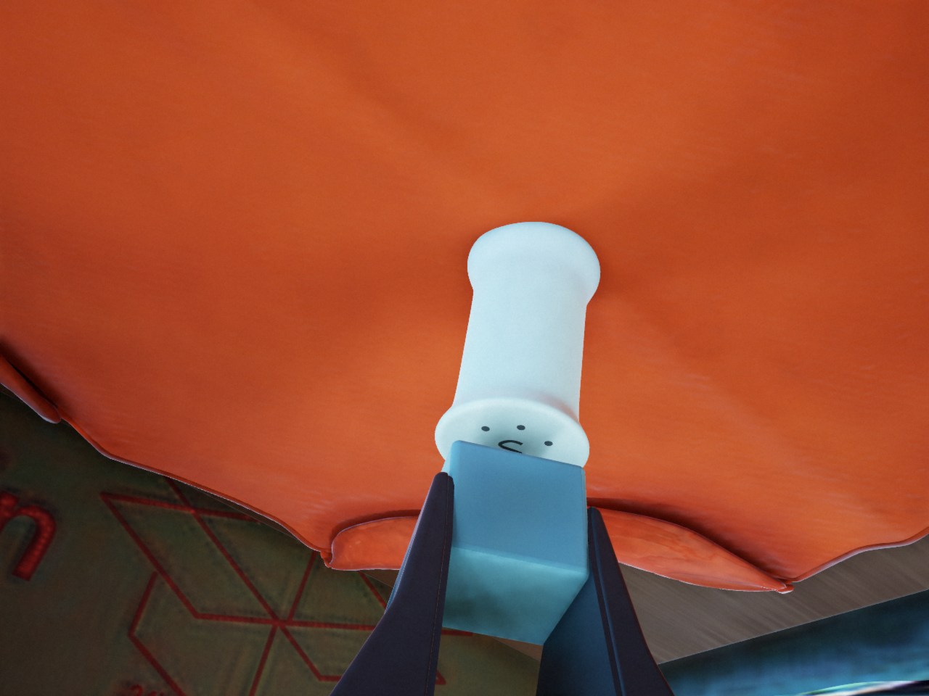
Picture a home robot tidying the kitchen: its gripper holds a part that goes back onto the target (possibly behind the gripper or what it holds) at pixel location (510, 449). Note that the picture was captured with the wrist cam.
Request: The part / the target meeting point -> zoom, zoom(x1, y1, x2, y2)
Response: zoom(280, 290, 680, 690)
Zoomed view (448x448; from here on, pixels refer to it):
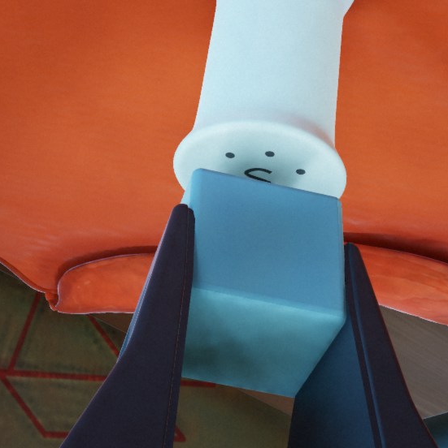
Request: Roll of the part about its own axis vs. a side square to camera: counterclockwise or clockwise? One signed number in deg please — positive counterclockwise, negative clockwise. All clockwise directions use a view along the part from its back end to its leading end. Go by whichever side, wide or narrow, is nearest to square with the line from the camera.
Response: -15
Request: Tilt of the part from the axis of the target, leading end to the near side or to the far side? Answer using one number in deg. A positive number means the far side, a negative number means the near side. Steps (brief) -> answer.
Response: If it were straight, the part would be seen about 59° from end-on
It's seen about 51° from end-on
Its back end leans 59 - 51 = 8° to the near side, so its leading end points to the far side
Final answer: 8
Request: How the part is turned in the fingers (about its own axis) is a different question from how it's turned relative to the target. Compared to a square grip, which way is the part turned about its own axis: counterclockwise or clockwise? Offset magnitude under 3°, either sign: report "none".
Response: none
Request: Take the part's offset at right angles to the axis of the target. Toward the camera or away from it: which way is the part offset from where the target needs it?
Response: Toward
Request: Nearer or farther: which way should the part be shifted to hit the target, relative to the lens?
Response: Farther
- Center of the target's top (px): (258, 179)
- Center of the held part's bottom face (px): (248, 224)
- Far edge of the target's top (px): (252, 224)
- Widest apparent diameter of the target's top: 174 px
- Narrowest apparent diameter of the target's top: 97 px
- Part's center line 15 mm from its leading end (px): (246, 302)
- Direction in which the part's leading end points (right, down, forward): [0.05, -0.68, 0.73]
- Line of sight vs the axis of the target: 56°
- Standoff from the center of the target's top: 10.2 mm
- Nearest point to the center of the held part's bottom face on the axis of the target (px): (251, 231)
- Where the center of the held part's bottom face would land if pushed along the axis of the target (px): (255, 171)
